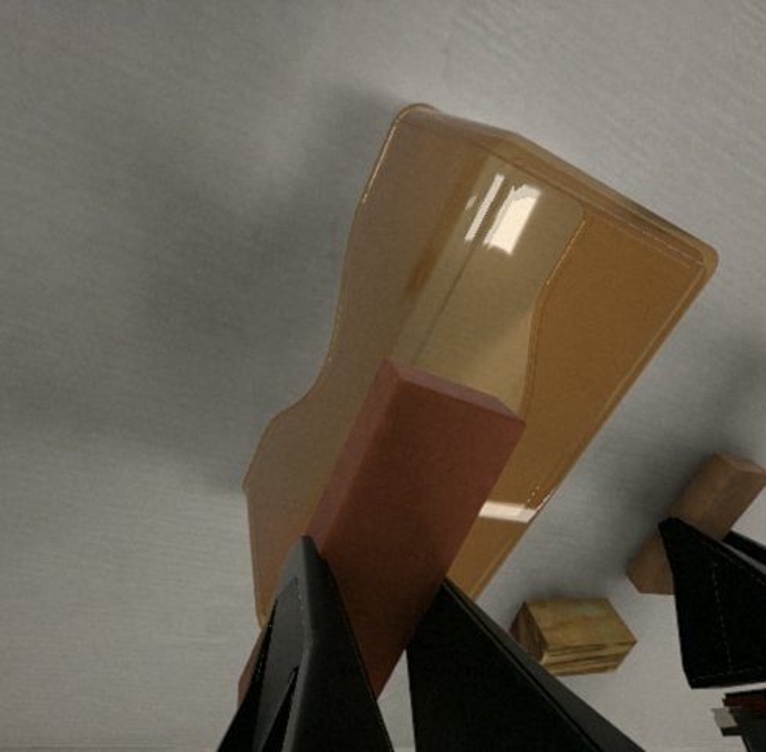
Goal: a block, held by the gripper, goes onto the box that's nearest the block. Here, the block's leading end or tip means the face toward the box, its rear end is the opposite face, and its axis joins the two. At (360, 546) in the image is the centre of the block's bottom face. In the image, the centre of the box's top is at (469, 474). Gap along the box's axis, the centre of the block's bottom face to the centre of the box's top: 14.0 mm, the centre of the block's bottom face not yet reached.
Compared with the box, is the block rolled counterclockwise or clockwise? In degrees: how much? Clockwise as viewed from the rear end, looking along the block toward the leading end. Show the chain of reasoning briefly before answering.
Across its leading end, its midline runs from (302, 534) to (413, 558)
Matched to the box, that would run from (302, 534) to (414, 557)
So it's rolled about 1° clockwise
So: 1 degree clockwise
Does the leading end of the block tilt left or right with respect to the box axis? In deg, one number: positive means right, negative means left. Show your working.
Leading end at (360, 546)
10 mm back along its center line: (369, 577)
If it were straight, that would be at (368, 582)
The difference has a component of 2.7 px right
At about 4.61 px/mm, that's 2.7 / 4.61 = 0.6 mm
Its rear end leans asin(0.6 / 10) = 3° that way, so its leading end points left
So: -3
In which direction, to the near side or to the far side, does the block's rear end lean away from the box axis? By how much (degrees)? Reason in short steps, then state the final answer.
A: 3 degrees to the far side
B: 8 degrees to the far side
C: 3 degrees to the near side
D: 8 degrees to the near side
If it were straight, the block would be seen about 49° from end-on
It's seen about 41° from end-on
Its rear end leans 49 - 41 = 8° to the near side, so its leading end points to the far side
So: D
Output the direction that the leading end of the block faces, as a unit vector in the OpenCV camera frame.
[-0.22, -0.35, 0.91]
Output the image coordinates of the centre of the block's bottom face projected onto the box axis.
(490, 512)
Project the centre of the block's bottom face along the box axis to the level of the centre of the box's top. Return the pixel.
(350, 505)
